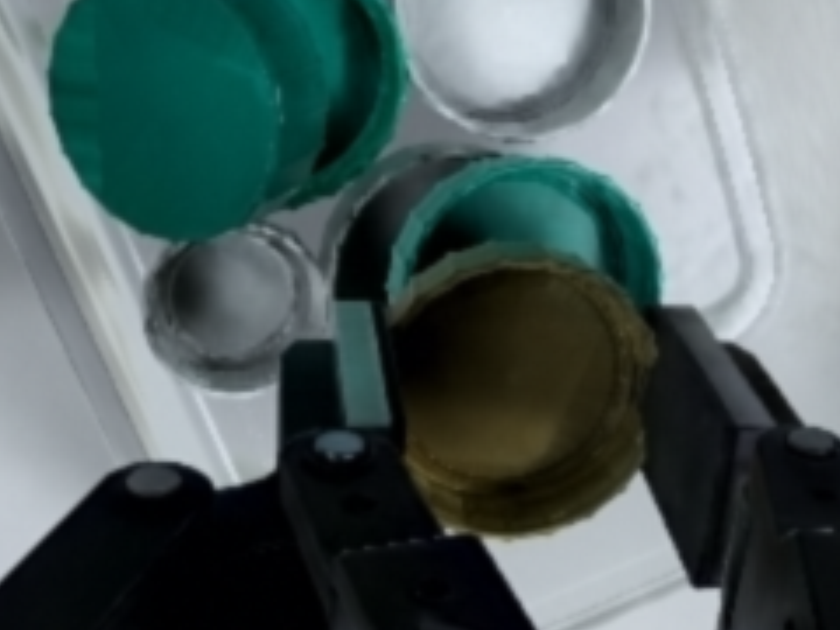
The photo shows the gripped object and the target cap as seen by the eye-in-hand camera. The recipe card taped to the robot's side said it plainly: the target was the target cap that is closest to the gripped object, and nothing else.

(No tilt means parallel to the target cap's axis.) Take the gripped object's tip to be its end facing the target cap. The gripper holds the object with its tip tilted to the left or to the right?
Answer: The tip is tilted to the right.
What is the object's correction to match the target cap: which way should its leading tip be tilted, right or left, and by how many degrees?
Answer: Left, 7 degrees
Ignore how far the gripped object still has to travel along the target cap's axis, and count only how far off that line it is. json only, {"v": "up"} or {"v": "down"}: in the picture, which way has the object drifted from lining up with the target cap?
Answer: {"v": "down"}
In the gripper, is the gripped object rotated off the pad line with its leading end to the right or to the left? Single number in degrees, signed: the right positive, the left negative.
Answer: 0
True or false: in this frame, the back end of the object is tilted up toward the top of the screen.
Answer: False
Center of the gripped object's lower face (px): (504, 374)
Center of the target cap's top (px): (537, 302)
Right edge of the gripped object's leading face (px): (641, 376)
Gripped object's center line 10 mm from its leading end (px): (516, 402)
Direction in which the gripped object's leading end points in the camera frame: [0.03, -0.37, 0.93]
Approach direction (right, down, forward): [-0.10, -0.32, 0.94]
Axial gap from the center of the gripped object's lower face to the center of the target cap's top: 7.3 mm
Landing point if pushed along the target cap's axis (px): (490, 358)
